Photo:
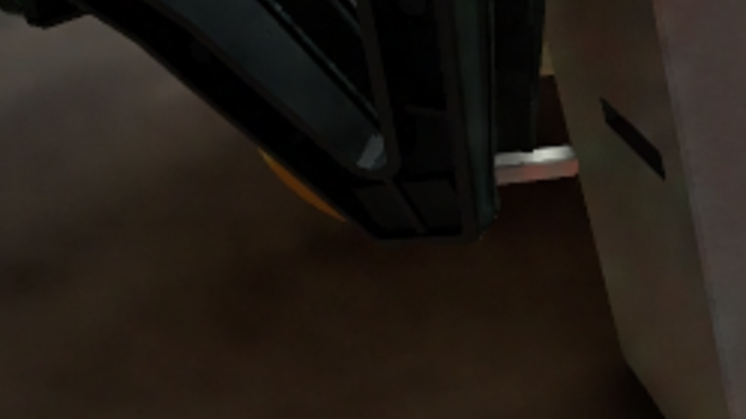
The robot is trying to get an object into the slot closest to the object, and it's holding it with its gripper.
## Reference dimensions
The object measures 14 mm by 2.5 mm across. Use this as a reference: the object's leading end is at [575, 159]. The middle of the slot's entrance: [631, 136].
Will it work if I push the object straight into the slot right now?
No. Tilt the object's back end 13.3° toward the bottom of the picture and 5.3° away from the viewer, pivoting on its leading end. Turn it 11.1° anticlockwise, as seen from its back end. Then push it straight in.

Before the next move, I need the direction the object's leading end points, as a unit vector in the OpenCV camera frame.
[0.99, -0.11, 0.03]

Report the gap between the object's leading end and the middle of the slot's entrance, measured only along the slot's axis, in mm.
7

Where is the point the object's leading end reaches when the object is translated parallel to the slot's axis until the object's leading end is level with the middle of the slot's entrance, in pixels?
[632, 138]

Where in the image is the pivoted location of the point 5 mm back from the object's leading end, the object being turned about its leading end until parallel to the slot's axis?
[533, 175]
